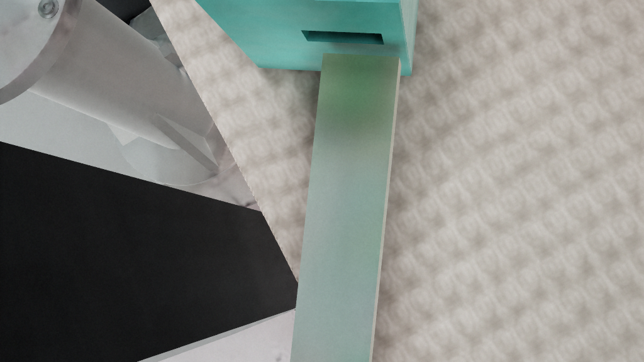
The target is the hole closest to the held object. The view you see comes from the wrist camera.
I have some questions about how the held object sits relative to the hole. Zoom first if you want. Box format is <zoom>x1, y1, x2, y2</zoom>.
<zoom>250, 0, 560, 310</zoom>
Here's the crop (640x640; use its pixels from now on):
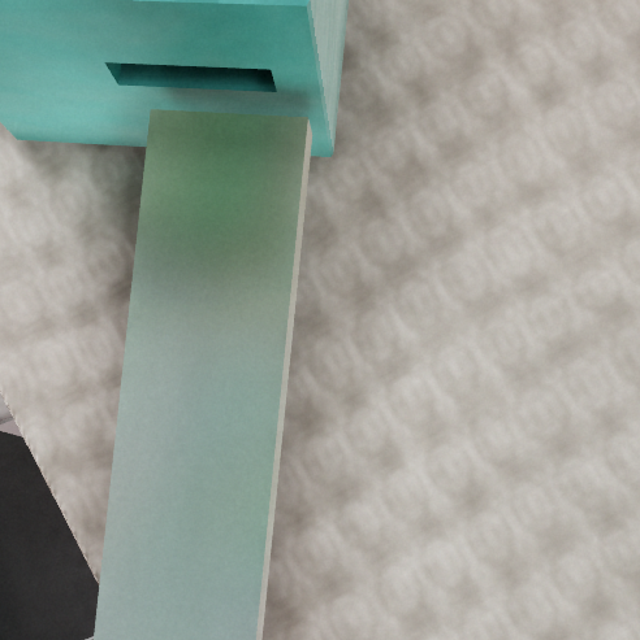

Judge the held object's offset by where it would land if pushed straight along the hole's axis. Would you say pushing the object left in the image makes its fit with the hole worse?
No

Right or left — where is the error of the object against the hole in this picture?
Right

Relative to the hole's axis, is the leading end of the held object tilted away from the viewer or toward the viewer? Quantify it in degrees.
0°

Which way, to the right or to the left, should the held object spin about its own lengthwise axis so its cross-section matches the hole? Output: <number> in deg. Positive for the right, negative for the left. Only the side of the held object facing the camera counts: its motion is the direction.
0

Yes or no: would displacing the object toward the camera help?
Yes

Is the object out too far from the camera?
Yes

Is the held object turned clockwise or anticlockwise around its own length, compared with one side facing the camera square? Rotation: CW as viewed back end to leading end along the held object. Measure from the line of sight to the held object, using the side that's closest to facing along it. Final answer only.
anticlockwise

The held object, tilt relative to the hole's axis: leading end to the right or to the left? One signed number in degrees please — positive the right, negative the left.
0

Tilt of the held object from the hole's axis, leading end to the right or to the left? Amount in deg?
0°
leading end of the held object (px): (232, 121)
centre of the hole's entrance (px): (191, 77)
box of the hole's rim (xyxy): [104, 62, 277, 92]
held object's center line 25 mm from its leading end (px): (214, 300)
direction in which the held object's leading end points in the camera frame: [0.11, -0.99, 0.10]
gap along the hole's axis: 4.2 mm
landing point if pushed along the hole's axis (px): (235, 91)
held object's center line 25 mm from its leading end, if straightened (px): (212, 300)
